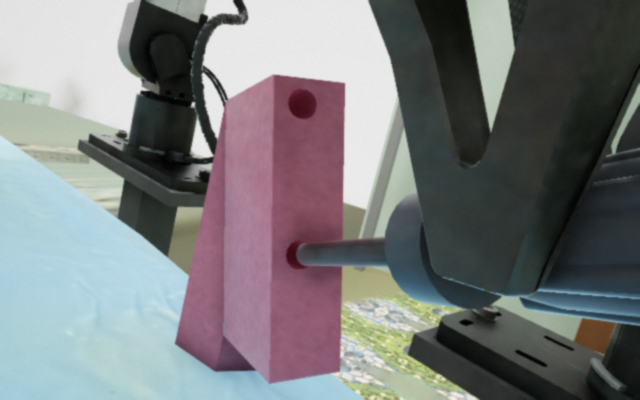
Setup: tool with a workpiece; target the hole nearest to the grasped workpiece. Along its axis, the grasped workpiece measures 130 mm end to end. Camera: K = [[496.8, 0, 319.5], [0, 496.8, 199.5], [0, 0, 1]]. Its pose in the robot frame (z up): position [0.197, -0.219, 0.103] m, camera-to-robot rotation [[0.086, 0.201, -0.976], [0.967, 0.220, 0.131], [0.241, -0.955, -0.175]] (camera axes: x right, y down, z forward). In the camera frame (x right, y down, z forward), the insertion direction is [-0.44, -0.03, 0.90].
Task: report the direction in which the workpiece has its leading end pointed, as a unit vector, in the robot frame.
[-0.89, -0.28, -0.37]

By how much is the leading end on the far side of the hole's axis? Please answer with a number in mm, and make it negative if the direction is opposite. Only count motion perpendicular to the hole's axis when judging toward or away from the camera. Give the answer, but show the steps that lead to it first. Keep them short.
Leading end at (304, 254), hole at (300, 254)
Gap along the axis ≈ 2.1 mm
Pushed straight in, it lands at (301, 253)
Its miss has a component of 0.3 px away from the camera
Scale that way ≈ 3.19 px/mm
Offset = 0.3 / 3.19 = 0.1 mm
So: 0.1

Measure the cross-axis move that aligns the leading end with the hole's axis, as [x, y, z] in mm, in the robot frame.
[0.2, -0.1, -0.4]

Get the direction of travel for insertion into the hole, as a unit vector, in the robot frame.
[-0.92, -0.31, -0.23]

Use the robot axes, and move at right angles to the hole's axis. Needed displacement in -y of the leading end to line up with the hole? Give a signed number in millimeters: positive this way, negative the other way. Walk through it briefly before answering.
Move down in the image ≈ 0.5 mm, along [0.28, -0.10, -0.96]
Move away from the camera ≈ -0.1 mm, along [-0.27, 0.94, -0.18]
y: 0.5 × -0.1 + -0.1 × 0.94 = -0.1 mm
So: 0.1

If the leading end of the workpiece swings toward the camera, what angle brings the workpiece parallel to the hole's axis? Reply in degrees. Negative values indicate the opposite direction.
3

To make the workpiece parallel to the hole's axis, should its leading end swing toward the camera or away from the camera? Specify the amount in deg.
3° toward

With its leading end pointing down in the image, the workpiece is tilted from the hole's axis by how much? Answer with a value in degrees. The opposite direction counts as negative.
8

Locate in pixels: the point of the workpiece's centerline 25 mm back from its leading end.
(347, 252)

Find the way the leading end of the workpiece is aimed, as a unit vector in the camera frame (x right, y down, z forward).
[-0.43, 0.11, 0.89]

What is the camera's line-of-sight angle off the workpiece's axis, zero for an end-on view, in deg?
24

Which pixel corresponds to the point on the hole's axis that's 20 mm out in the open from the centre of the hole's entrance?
(332, 265)
